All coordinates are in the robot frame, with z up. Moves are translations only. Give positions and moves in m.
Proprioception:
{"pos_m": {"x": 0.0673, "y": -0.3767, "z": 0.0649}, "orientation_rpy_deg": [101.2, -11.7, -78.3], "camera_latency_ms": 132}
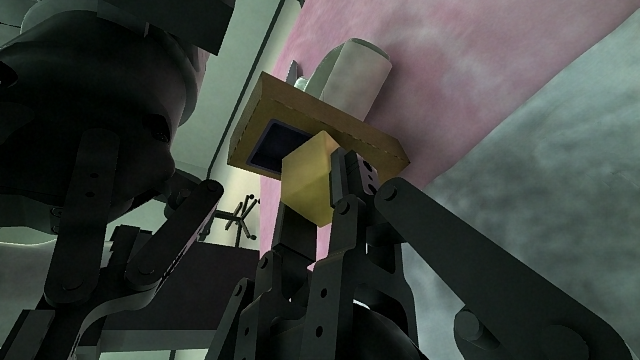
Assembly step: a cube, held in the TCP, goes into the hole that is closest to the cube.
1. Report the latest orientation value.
[101.2, -11.7, -78.3]
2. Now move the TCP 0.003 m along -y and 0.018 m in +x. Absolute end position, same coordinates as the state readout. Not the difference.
{"x": 0.0853, "y": -0.3797, "z": 0.0649}
